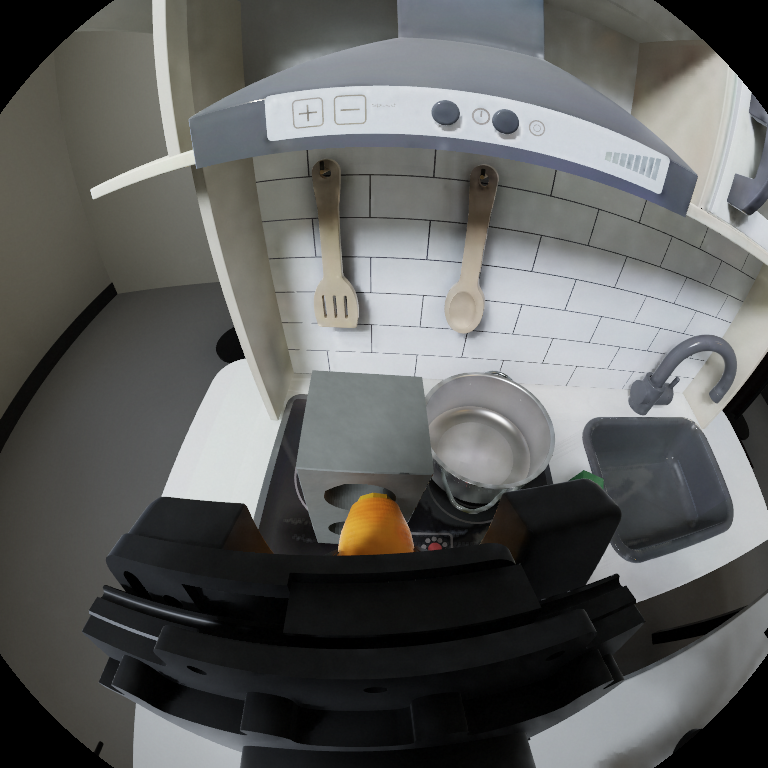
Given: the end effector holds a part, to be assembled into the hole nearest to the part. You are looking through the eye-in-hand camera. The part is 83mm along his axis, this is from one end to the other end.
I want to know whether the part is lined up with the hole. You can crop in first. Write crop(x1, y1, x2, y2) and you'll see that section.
crop(300, 410, 480, 590)
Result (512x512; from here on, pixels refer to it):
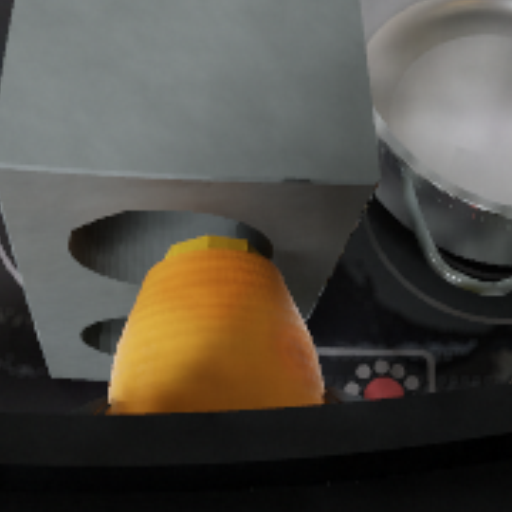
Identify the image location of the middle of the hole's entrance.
(169, 252)
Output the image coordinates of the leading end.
(212, 260)
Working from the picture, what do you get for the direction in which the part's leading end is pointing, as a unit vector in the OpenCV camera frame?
[-0.04, -0.63, 0.78]
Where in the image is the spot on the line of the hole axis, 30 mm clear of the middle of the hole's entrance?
(166, 407)
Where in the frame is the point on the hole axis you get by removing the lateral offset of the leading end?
(169, 260)
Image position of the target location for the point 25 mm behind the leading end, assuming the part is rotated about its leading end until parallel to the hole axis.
(212, 389)
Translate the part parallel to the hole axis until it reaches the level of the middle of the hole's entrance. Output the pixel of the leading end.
(212, 251)
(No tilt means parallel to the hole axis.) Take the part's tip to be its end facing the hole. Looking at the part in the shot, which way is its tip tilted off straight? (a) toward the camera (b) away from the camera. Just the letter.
b
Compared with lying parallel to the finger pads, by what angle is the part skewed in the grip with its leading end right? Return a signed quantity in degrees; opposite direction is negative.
1
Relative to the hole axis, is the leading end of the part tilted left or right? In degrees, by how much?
left, 1 degree
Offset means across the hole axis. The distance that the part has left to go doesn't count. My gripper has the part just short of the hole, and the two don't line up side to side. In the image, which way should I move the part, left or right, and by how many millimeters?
Left, 7.9 mm
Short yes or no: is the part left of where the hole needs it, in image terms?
No
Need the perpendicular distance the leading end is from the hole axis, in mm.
8.0 mm
